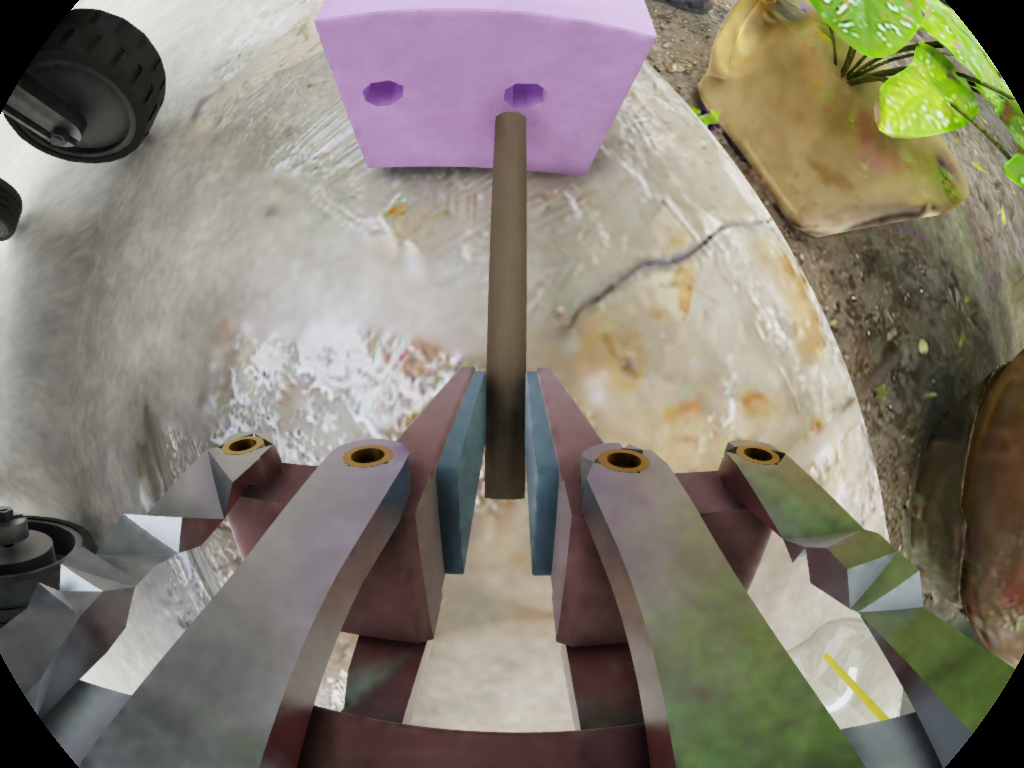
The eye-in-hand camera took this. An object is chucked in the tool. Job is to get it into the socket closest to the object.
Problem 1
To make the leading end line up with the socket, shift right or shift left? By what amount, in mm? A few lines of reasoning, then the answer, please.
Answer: Leading end at (510, 120), socket at (525, 95)
Gap along the axis ≈ 14.3 mm
Pushed straight in, it lands at (511, 95)
Its miss has a component of 14.5 px left
Scale that way ≈ 2.52 px/mm
Offset = 14.5 / 2.52 = 5.8 mm
=> right, 5.8 mm
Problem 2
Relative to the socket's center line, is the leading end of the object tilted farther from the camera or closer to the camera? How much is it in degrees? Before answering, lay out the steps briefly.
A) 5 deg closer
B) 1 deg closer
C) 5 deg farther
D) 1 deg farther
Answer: If it were straight, the object would be seen about 48° from end-on
It's seen about 43° from end-on
Its tail end leans 48 - 43 = 5° closer to the camera, so its leading end points farther from the camera
=> C
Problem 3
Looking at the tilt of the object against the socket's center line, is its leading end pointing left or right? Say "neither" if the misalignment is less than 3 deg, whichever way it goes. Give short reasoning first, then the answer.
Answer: Leading end at (510, 120)
50 mm back along its center line: (508, 225)
If it were straight, that would be at (507, 231)
The difference has a component of 0.8 px right
At about 3.06 px/mm, that's 0.8 / 3.06 = 0.3 mm
Its tail end leans asin(0.3 / 50) = 0° that way
=> neither
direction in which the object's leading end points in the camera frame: [0.01, -0.99, 0.15]
